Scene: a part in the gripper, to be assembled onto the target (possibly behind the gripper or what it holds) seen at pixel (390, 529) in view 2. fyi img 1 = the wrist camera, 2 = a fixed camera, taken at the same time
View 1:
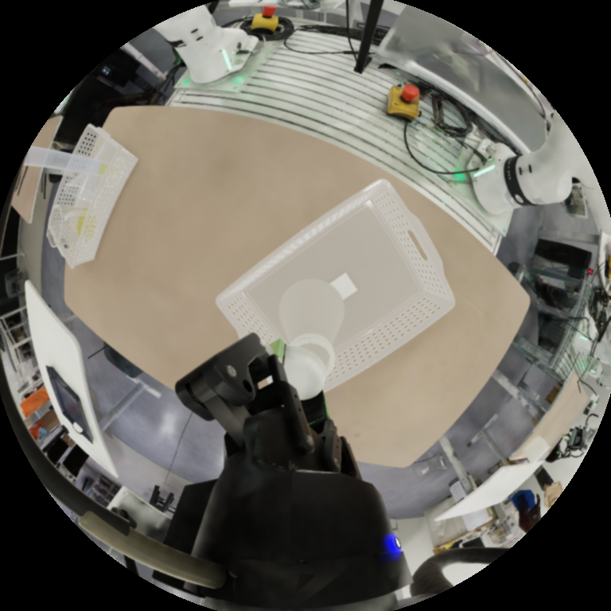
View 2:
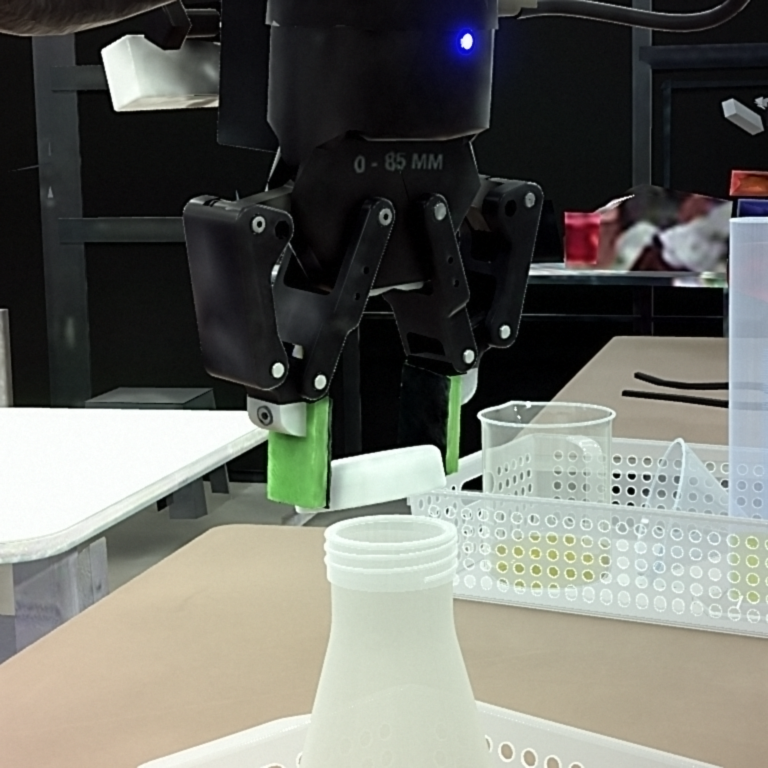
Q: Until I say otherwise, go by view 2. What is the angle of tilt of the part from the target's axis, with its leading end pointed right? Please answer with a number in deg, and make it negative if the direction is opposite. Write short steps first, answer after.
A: Leading end at [371, 499]
10 mm back along its center line: [366, 470]
If it were straight, that would be at [371, 470]
The difference has a component of 4.5 px left
At about 2.89 px/mm, that's 4.5 / 2.89 = 1.6 mm
Its rear end leans asin(1.6 / 10) = 9° that way, so its leading end points right
So: 9

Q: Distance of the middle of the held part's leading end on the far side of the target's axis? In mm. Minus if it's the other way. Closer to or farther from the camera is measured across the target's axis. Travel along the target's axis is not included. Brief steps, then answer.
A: View 2: leading end at [371, 499], target at [390, 529]
View 1: leading end at [297, 369], target at [310, 361]
Let g be the gap along the axis, d the offset away from view 2's camera, and s the offset to the right in view 2
s ≈ -6.3 mm
In view 2 it looks 10.4 mm out along the axis: 0.97 g + 0.23 d = 10.4
In view 1 it looks -11.6 mm across the axis (right is positive): -0.99 d + 0.16 s = -11.6
Solving: g = 8.2 mm, d = 10.7 mm
So: 10.7

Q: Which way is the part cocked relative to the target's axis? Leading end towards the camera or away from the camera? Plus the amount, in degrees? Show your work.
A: If it were straight, the part would be seen about 78° from end-on
It's seen about 86° from end-on
Its rear end leans 86 - 78 = 8° away from the camera, so its leading end points towards the camera
So: 8 deg towards

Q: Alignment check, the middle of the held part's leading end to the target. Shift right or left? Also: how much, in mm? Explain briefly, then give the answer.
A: Leading end at [371, 499], target at [390, 529]
Gap along the axis ≈ 8.2 mm
Pushed straight on, it lands at [372, 522]
Its miss has a component of 18.4 px left
Scale that way ≈ 2.91 px/mm
Offset = 18.4 / 2.91 = 6.3 mm
So: 6.3 mm right
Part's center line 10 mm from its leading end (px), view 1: [294, 377]
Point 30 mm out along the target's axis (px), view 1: [309, 380]
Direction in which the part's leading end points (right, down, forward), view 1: [0.21, -0.39, 0.90]
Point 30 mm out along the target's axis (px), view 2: [388, 442]
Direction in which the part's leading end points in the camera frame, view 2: [0.18, 0.98, 0.00]
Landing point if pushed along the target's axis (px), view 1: [297, 365]
